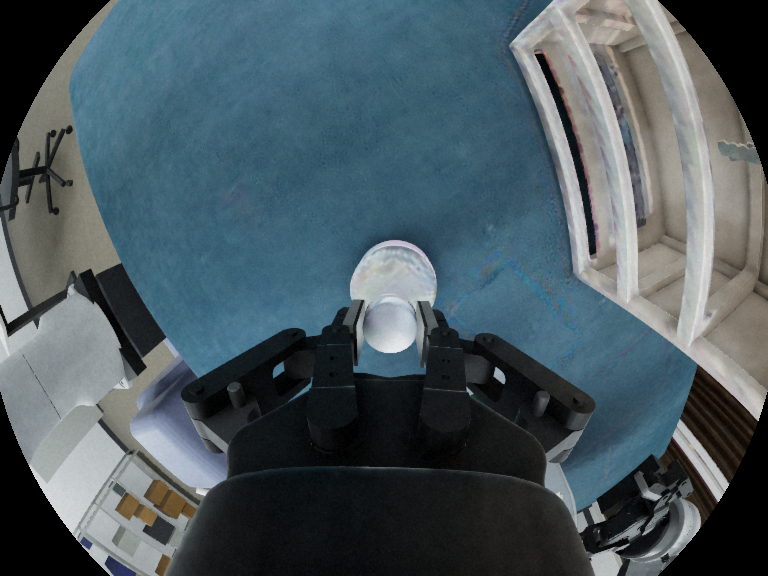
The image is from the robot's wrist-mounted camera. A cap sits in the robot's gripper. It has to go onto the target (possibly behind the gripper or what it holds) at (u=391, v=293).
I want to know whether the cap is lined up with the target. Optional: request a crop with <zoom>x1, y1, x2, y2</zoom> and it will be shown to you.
<zoom>310, 250, 460, 400</zoom>
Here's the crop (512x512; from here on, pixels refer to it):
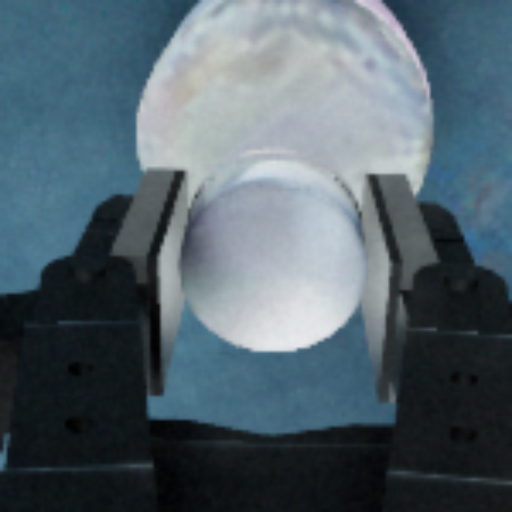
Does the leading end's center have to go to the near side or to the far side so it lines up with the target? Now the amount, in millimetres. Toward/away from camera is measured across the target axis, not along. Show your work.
Leading end at (274, 226), target at (279, 148)
Gap along the axis ≈ 25.5 mm
Pushed straight on, it lands at (277, 167)
Its miss has a component of 19.5 px to the far side
Scale that way ≈ 4.62 px/mm
Offset = 19.5 / 4.62 = 4.2 mm
So: near side, 4.2 mm
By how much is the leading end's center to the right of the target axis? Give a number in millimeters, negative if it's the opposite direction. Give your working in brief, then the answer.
Leading end at (274, 226), target at (279, 148)
Gap along the axis ≈ 25.5 mm
Pushed straight on, it lands at (277, 167)
Its miss has a component of 1.6 px left
Scale that way ≈ 5.02 px/mm
Offset = 1.6 / 5.02 = 0.3 mm
So: -0.3
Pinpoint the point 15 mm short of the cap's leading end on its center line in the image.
(273, 262)
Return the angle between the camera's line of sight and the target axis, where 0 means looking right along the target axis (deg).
23°
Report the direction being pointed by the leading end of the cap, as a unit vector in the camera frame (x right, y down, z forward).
[0.04, -0.28, 0.96]
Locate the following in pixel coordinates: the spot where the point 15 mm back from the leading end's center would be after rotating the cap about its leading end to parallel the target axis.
(273, 269)
